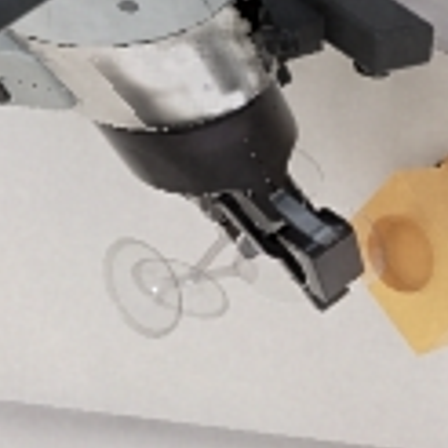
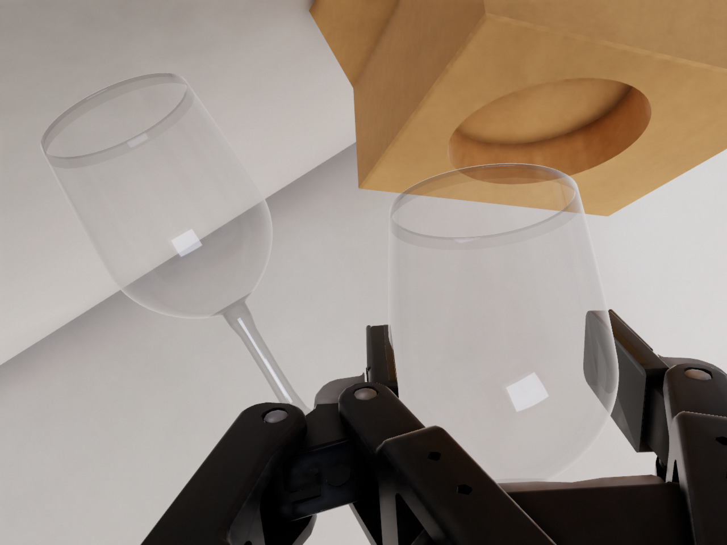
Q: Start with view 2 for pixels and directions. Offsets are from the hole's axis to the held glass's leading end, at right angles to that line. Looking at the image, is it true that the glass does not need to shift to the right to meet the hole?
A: No

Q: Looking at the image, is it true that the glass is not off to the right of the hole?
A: Yes

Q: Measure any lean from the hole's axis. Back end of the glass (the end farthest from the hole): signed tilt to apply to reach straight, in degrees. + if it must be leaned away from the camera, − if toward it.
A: -2°

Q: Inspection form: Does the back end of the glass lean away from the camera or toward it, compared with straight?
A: The back end leans 2° away from the camera.
